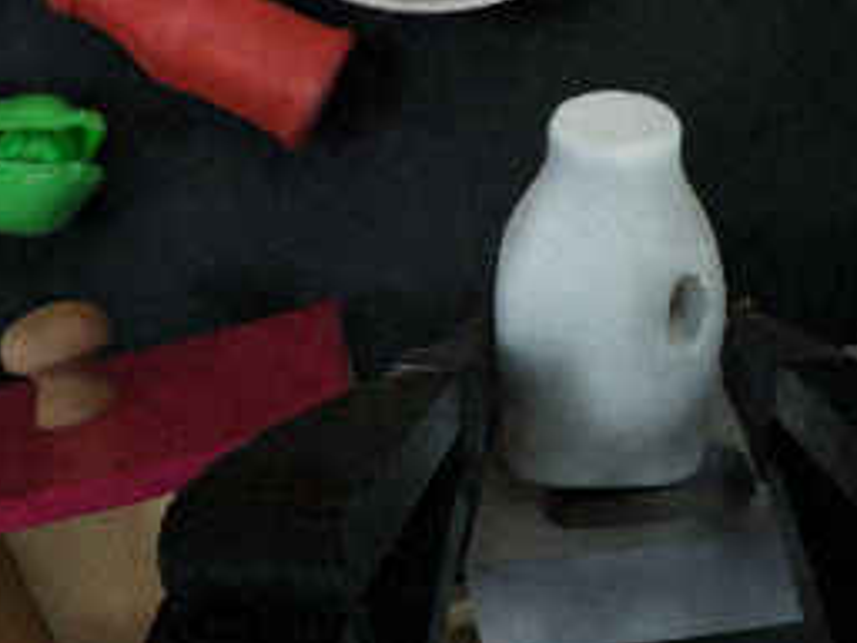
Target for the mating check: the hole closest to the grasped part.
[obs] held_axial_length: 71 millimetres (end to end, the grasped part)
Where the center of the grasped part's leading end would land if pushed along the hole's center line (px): (611,486)
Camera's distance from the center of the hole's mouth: 17.8 cm
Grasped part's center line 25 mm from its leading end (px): (607,342)
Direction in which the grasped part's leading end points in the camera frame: [-0.03, 0.81, 0.59]
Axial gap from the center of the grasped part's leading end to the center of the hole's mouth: 12.6 mm
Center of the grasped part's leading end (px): (604,431)
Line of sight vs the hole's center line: 63 degrees
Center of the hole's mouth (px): (648,482)
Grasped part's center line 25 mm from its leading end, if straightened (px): (589,314)
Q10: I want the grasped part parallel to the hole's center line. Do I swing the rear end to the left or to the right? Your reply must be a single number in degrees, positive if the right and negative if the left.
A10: -7
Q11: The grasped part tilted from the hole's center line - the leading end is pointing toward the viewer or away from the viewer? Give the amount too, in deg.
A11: Away, 26 degrees
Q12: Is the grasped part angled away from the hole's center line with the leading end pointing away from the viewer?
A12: Yes
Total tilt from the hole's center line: 27 degrees
